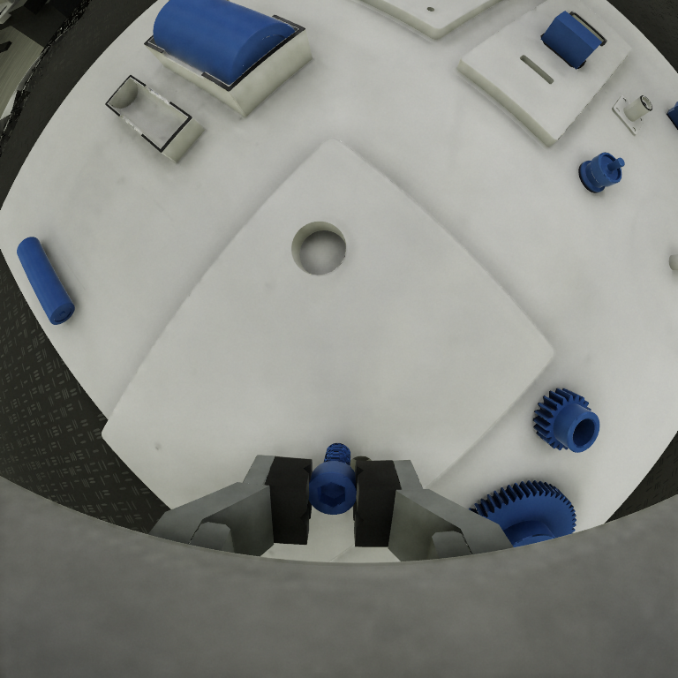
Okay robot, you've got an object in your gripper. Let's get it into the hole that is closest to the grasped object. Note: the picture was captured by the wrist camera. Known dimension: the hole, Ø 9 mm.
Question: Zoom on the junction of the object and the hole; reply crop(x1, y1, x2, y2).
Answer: crop(280, 390, 420, 530)
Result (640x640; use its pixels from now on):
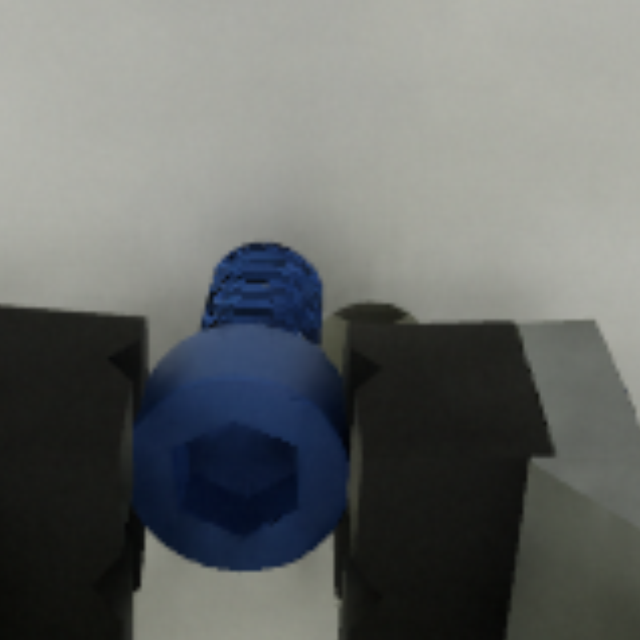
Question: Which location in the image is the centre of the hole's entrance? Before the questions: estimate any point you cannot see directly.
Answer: (370, 357)
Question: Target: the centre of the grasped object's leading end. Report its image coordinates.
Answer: (267, 291)
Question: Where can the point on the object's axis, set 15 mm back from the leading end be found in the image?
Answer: (253, 380)
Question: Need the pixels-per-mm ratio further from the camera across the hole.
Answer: 11.7
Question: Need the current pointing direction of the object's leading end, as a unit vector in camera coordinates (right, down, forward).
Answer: [0.06, -0.04, 1.00]
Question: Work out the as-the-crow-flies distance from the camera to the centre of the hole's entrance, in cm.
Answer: 11.5 cm
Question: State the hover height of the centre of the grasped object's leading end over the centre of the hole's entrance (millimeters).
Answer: 1 mm
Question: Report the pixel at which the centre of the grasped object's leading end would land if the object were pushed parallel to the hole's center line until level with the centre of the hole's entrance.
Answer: (268, 282)
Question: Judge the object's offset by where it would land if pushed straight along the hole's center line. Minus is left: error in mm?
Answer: -8 mm
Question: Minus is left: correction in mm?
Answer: 8 mm
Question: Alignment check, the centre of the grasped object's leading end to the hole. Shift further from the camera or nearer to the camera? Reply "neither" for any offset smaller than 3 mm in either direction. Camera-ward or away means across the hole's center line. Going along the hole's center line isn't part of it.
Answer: Further
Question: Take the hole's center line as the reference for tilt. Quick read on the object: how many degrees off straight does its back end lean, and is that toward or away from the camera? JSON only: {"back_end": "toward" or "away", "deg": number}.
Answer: {"back_end": "toward", "deg": 4}
